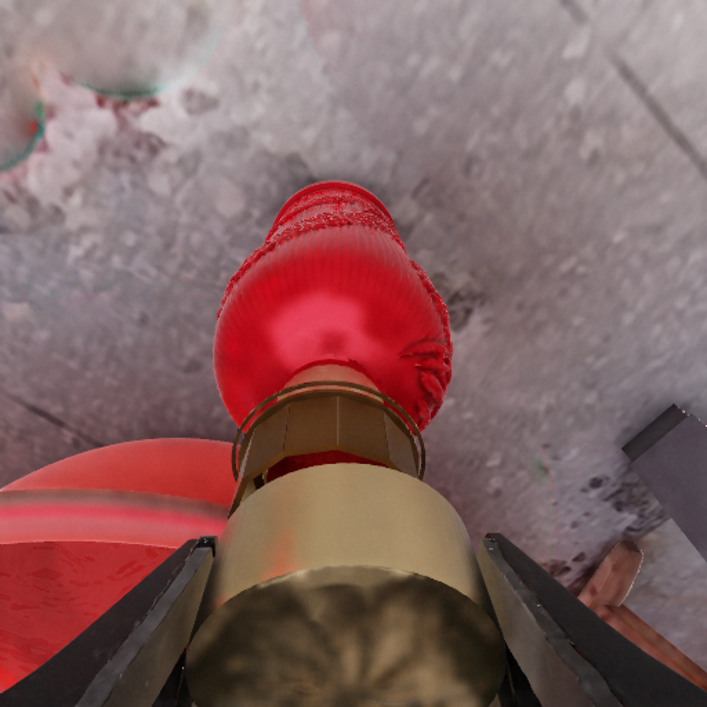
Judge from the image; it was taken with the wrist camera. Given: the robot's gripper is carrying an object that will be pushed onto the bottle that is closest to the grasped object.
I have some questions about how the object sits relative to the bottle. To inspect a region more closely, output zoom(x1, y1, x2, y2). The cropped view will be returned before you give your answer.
zoom(100, 267, 540, 707)
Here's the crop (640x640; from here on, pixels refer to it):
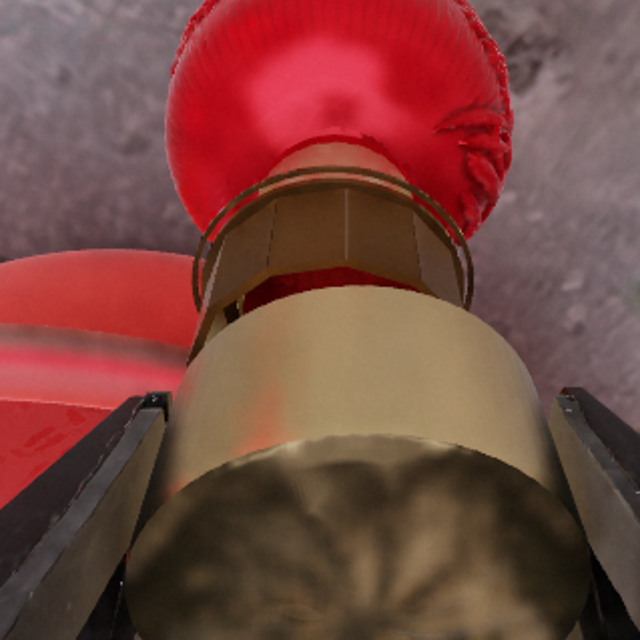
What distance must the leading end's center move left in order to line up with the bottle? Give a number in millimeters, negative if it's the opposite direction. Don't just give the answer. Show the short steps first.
Leading end at (356, 429), bottle at (332, 374)
Gap along the axis ≈ 12.2 mm
Pushed straight on, it lands at (355, 361)
Its miss has a component of 23.1 px right
Scale that way ≈ 6.86 px/mm
Offset = 23.1 / 6.86 = 3.4 mm
Answer: +3.4
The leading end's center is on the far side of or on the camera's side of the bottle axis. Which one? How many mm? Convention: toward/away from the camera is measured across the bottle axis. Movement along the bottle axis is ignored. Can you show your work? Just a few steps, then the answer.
Leading end at (356, 429), bottle at (332, 374)
Gap along the axis ≈ 12.2 mm
Pushed straight on, it lands at (355, 361)
Its miss has a component of 12.9 px towards the camera
Scale that way ≈ 5.13 px/mm
Offset = 12.9 / 5.13 = 2.5 mm
Answer: 2.5 mm to the camera's side
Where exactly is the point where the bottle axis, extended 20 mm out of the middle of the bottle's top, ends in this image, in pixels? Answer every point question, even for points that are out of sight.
(329, 496)
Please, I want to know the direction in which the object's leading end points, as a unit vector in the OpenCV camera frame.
[-0.03, -0.44, 0.90]
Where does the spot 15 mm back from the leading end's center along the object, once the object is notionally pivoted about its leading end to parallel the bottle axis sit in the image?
(357, 538)
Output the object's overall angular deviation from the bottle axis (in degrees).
1
